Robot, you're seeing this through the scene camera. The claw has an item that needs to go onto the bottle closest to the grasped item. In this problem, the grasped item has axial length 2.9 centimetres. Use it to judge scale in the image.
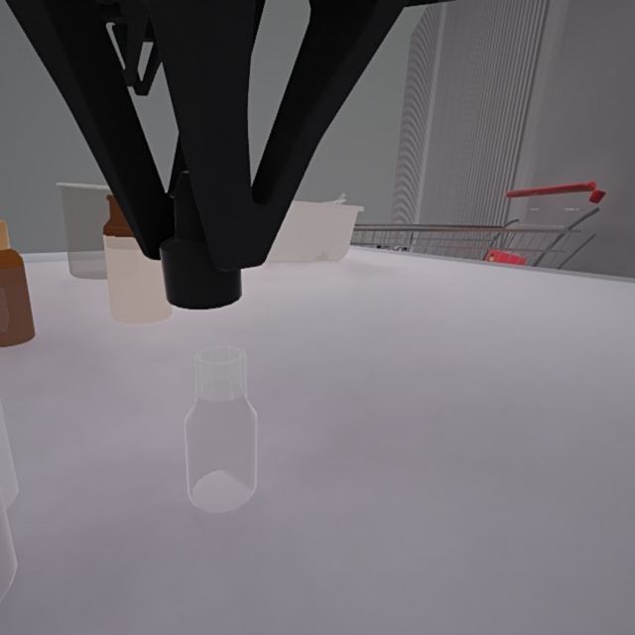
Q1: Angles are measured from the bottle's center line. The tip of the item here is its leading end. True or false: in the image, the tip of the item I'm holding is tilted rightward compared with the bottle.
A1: True
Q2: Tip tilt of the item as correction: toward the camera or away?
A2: As correction, the tip should be tilted 9° toward the camera.
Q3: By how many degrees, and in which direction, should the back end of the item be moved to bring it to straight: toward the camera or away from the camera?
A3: 9°, away from the camera
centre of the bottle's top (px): (220, 354)
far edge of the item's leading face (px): (205, 282)
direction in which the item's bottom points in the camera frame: [-0.04, 0.90, 0.43]
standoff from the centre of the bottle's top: 16.3 mm
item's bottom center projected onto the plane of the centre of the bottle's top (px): (206, 354)
